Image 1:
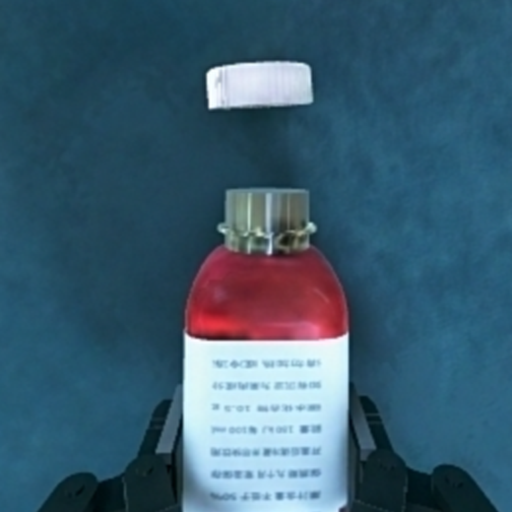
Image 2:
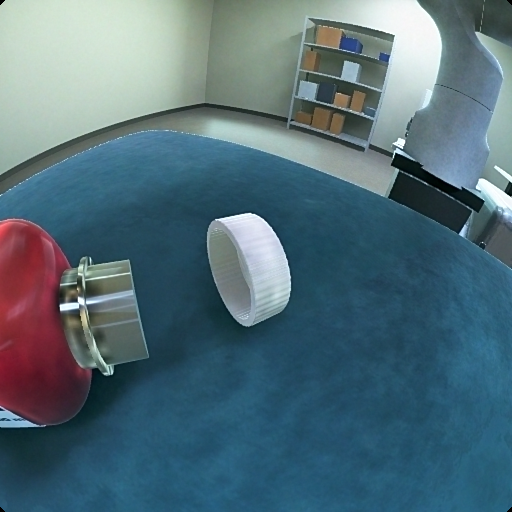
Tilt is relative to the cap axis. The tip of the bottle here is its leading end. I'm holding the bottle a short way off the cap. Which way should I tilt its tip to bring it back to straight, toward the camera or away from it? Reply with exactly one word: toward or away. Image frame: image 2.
toward
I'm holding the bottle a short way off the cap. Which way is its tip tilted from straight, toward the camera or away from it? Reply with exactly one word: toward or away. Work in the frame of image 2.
away
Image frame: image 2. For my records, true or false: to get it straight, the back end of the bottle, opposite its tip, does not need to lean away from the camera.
False
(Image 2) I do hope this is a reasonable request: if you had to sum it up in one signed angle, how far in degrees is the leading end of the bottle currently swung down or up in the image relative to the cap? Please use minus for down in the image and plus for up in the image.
-7°
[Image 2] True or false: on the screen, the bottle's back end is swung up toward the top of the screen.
True
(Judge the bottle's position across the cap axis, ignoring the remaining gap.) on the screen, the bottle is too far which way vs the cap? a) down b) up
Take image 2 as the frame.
a
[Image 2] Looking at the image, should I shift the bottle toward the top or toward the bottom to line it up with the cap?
Shift it toward the top of the image.
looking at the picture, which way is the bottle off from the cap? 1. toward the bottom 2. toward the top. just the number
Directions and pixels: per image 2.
1
